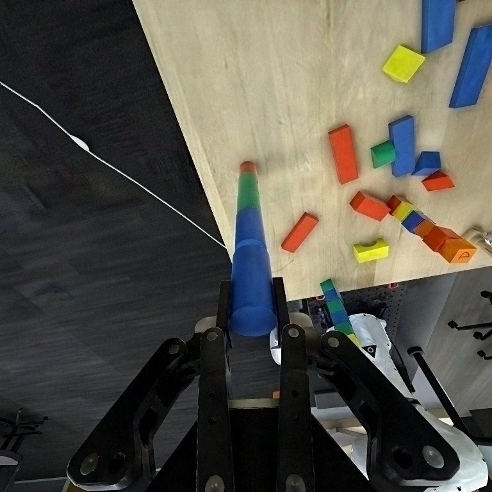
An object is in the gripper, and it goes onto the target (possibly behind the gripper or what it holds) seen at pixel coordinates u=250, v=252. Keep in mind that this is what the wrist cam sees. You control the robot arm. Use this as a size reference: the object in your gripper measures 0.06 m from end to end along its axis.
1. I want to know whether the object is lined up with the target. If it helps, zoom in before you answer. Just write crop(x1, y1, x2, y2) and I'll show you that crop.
crop(150, 160, 340, 350)
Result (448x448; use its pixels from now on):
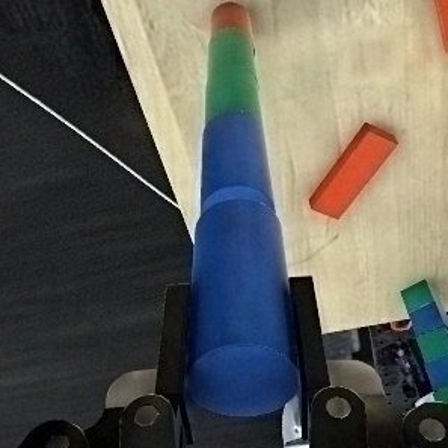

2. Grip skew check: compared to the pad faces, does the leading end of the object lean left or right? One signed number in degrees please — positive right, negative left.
0

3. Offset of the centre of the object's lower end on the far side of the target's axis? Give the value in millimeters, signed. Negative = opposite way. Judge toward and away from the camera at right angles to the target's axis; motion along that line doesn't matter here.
-13.2

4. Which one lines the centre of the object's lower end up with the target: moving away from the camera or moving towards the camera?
away
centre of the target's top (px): (237, 217)
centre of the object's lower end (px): (238, 232)
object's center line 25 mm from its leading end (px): (240, 285)
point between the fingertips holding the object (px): (241, 303)
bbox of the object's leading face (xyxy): [194, 197, 281, 265]
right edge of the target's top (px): (276, 214)
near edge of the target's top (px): (236, 185)
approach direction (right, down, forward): [-0.02, -0.61, 0.79]
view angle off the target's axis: 39 deg
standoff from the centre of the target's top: 24.7 mm
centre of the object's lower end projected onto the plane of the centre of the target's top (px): (235, 189)
